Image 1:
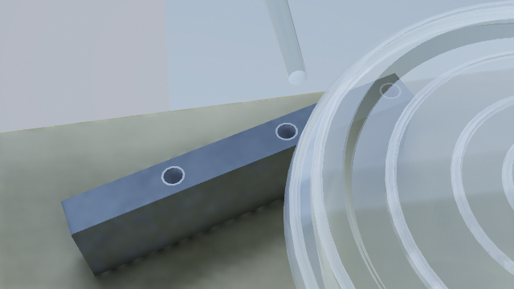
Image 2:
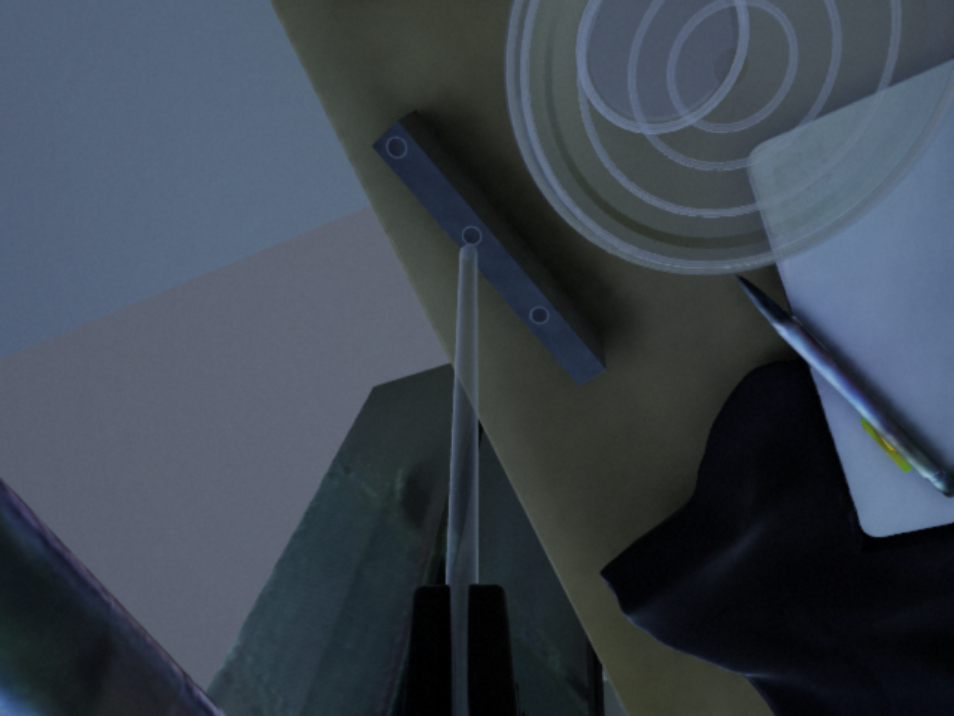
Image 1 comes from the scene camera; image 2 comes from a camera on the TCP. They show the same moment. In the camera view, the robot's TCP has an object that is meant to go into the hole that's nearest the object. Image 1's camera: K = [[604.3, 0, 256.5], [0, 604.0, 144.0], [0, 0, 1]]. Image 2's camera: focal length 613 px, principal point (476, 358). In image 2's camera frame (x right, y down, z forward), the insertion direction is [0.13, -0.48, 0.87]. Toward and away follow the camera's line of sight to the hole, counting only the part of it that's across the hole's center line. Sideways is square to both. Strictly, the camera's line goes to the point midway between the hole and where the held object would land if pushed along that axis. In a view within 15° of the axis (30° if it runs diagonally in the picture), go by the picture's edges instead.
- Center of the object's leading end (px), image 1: (297, 77)
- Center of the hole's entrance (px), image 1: (286, 131)
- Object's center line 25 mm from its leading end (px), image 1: (281, 21)
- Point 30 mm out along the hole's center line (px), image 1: (286, 72)
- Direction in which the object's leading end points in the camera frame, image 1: [0.23, 0.53, 0.82]
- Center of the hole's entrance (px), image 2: (471, 235)
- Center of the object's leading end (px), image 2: (468, 252)
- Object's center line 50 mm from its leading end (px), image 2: (466, 339)
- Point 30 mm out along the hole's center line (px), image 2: (460, 262)
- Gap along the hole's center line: 32.0 mm
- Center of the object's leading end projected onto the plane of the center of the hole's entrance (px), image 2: (480, 224)
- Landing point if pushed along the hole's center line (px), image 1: (296, 140)
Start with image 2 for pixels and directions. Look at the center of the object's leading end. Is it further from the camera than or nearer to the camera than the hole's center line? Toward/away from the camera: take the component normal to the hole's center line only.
Nearer
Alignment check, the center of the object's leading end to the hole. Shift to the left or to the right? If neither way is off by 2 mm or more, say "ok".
ok
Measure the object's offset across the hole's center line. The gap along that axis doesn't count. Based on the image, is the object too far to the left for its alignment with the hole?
No
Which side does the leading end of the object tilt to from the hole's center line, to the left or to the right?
Left
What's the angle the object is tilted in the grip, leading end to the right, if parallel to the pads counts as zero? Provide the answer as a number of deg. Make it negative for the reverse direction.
0.9
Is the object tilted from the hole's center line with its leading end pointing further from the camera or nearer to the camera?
Nearer
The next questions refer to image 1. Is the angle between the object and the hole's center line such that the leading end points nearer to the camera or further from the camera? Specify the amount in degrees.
Further, 5.0°
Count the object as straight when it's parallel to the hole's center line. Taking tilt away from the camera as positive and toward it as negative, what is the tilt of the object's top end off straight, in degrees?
-5.0°
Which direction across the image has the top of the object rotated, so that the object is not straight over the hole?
Left
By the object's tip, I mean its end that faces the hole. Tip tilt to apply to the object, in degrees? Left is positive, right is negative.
+11.0°
